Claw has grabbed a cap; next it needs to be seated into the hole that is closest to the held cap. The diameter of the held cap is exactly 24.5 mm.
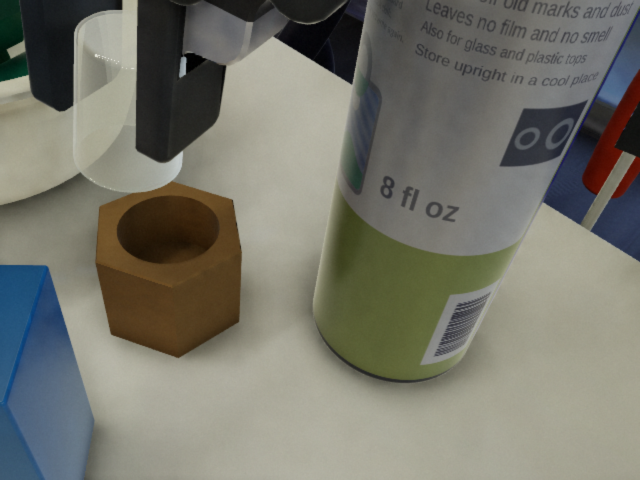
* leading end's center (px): [129, 156]
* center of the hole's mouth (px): [169, 227]
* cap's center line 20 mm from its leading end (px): [131, 85]
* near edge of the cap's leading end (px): [131, 193]
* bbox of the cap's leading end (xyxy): [73, 123, 181, 193]
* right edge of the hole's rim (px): [219, 222]
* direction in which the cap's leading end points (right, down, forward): [-0.26, 0.65, 0.71]
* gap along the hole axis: 27.0 mm
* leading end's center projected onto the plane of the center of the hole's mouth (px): [140, 238]
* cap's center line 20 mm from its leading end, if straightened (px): [119, 80]

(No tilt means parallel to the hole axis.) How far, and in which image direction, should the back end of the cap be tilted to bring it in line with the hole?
7° to the left

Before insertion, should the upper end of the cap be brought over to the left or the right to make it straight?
left

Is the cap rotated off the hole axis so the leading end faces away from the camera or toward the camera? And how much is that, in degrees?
6° away

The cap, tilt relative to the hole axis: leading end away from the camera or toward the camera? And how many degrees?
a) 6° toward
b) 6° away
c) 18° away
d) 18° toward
b

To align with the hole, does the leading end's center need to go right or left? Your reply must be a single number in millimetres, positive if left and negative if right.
-7.9

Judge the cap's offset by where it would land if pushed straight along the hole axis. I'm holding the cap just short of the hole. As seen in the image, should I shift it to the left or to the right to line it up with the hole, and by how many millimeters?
To the right, 7.9 mm

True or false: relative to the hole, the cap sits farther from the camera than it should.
False

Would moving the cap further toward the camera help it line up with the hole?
No
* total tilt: 9°
